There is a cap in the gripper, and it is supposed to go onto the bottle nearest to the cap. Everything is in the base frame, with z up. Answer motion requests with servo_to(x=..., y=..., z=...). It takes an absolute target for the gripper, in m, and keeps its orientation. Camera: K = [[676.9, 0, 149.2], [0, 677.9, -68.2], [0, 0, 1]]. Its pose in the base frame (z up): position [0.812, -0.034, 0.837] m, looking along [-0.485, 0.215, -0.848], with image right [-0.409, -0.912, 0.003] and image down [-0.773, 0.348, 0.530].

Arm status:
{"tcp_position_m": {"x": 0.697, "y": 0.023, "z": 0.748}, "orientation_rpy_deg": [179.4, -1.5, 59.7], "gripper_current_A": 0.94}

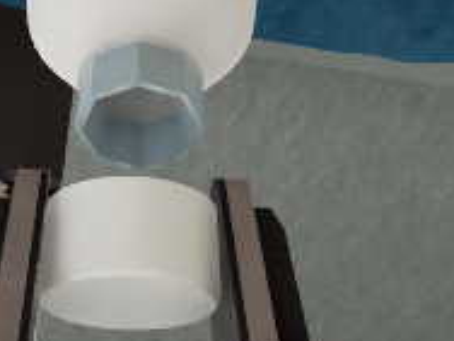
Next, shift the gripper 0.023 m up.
servo_to(x=0.697, y=0.023, z=0.771)

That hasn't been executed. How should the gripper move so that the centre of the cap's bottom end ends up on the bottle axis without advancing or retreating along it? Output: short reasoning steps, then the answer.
Now at {"x": 0.697, "y": 0.023, "z": 0.748}
Move by {"x": 0.001, "y": -0.003, "z": 0.000}
x: 0.697 + 0.001 = 0.698
y: 0.023 - 0.003 = 0.020
z: 0.748 + 0.000 = 0.748
Answer: servo_to(x=0.698, y=0.020, z=0.748)
